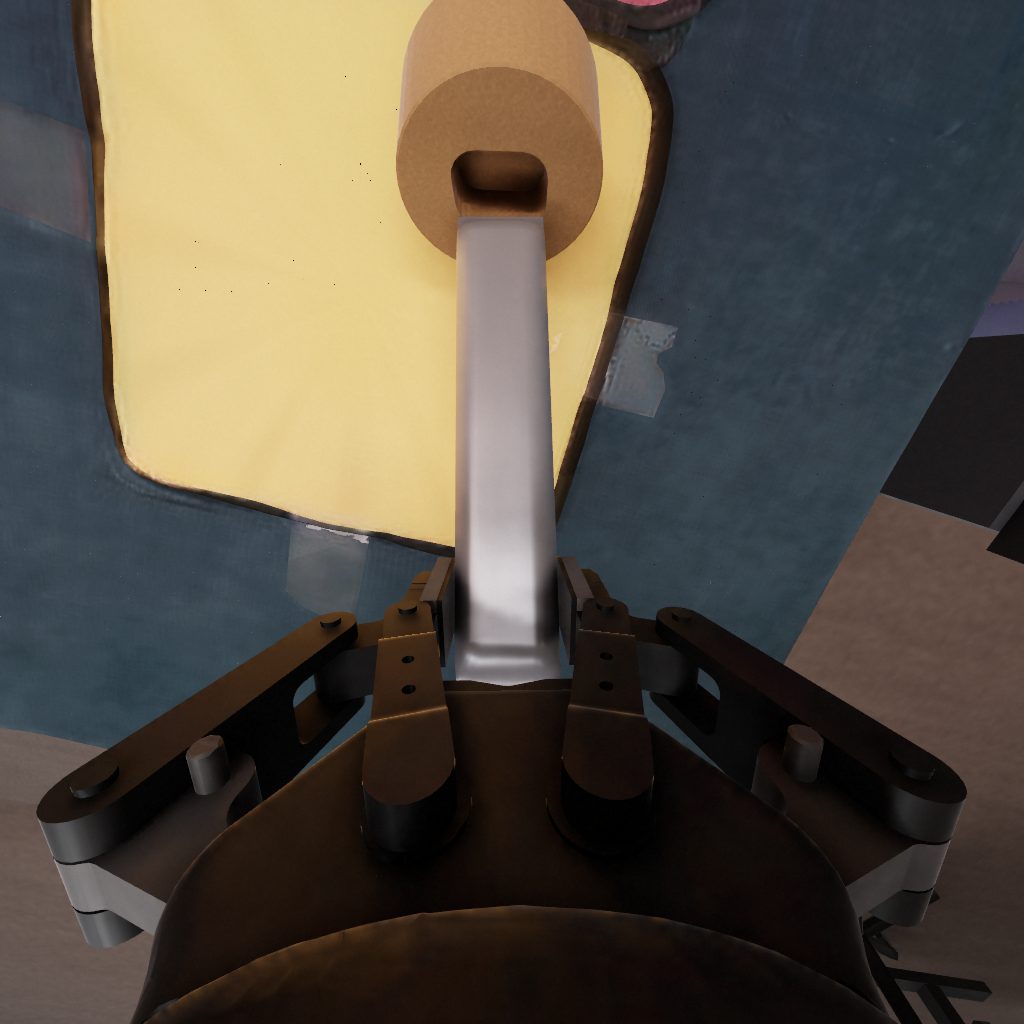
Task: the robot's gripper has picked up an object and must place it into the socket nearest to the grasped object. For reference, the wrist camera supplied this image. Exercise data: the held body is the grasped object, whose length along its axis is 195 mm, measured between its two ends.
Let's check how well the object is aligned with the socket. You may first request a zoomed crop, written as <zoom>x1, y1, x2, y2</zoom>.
<zoom>230, 10, 700, 480</zoom>
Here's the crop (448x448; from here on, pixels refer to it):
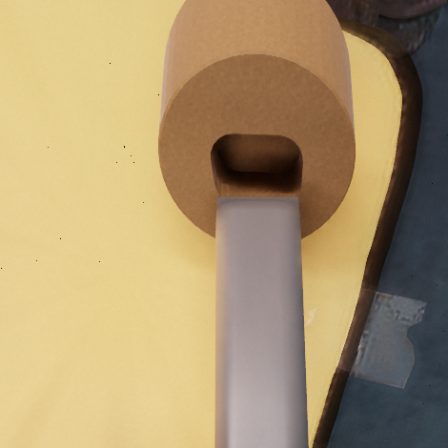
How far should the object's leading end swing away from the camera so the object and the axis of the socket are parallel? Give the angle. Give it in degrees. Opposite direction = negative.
+3
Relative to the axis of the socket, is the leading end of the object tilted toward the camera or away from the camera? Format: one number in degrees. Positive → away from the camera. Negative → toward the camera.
-3
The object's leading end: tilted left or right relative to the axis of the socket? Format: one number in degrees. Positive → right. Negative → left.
-1
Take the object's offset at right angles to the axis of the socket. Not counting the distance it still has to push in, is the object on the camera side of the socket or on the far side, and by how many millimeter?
On the far side, 10.2 mm.
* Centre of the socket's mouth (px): (257, 174)
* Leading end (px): (258, 196)
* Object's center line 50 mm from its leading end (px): (260, 298)
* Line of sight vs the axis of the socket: 40 degrees
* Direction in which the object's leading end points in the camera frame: [-0.02, -0.99, 0.16]
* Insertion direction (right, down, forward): [0.00, -0.98, 0.22]
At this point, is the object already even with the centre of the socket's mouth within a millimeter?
Yes
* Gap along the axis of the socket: 0.4 mm
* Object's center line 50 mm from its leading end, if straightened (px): (258, 293)
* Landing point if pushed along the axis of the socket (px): (258, 196)
